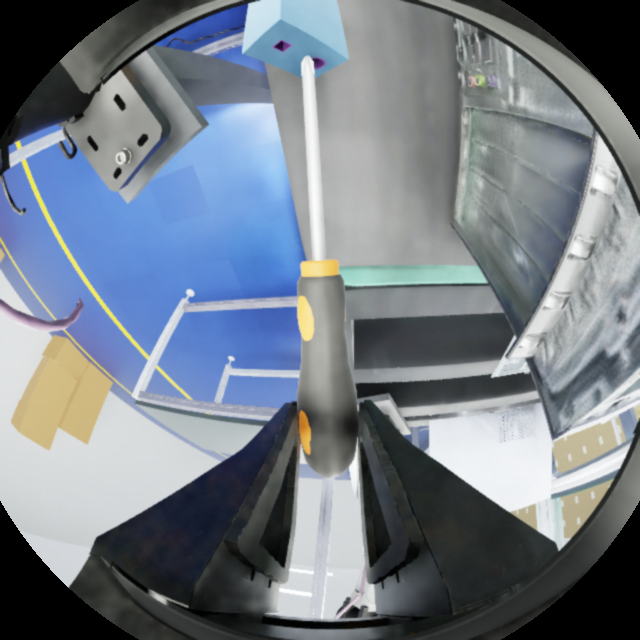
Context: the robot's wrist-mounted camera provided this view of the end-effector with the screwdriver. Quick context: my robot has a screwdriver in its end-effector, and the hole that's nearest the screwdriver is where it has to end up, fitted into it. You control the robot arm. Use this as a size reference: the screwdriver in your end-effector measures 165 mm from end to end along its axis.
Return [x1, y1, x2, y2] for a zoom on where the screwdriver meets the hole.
[250, 20, 350, 120]
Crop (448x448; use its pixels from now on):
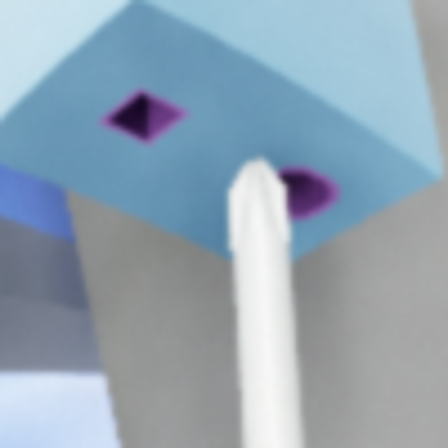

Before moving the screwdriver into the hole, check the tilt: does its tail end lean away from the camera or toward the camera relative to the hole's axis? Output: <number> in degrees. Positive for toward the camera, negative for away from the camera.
-1

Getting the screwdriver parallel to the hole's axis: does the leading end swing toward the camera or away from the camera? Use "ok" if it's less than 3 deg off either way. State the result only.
ok

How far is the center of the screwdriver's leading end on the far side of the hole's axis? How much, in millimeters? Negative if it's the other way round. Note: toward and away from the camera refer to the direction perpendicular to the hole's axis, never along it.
-4.7

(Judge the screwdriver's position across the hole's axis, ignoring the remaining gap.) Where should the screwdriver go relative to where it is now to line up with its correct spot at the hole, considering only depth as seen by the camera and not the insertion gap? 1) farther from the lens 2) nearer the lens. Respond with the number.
1
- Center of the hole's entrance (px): (294, 194)
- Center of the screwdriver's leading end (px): (256, 164)
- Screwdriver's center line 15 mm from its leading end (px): (263, 284)

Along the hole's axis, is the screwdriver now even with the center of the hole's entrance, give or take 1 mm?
Yes
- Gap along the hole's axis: 0.2 mm
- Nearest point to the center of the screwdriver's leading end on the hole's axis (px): (294, 195)
